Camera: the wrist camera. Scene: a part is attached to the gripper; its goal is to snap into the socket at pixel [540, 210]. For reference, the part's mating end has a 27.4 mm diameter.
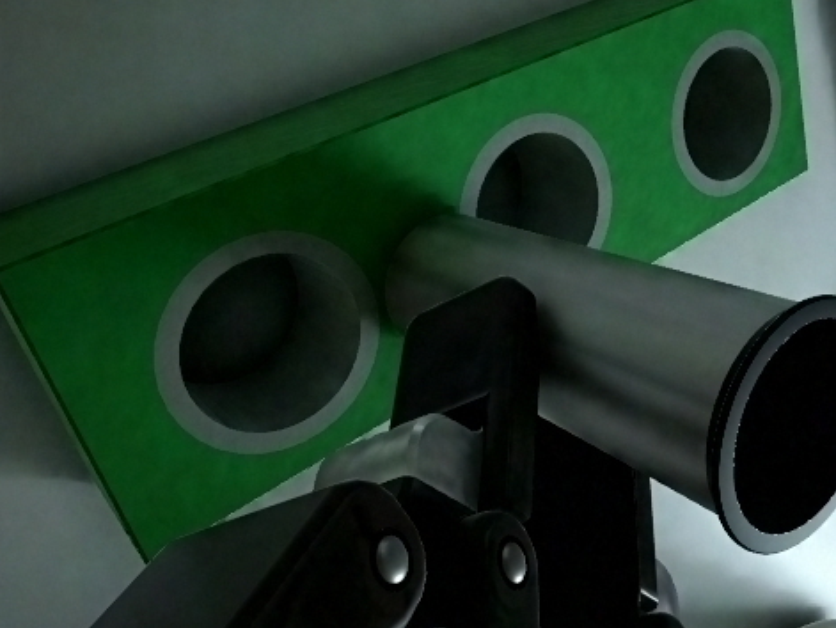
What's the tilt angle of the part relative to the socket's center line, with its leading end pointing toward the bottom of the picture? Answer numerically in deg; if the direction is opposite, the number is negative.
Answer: 0

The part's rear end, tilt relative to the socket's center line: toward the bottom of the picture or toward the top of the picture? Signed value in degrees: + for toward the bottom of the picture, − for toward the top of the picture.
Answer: 0

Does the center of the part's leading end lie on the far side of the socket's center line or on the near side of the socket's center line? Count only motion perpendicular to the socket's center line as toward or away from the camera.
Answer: Near side

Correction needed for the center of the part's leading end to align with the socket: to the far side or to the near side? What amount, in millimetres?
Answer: Far side, 18.0 mm

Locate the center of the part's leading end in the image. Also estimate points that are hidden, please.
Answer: [445, 281]

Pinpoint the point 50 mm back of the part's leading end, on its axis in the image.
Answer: [626, 354]

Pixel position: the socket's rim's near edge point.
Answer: [480, 187]

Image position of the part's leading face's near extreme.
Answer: [386, 265]

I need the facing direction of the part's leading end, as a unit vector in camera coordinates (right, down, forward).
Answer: [-0.63, -0.20, 0.75]

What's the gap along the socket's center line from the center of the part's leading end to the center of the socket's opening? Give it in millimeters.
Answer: 1.5 mm

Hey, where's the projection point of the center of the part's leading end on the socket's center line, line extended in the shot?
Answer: [545, 211]

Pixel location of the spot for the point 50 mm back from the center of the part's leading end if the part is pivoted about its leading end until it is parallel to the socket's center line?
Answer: [625, 355]
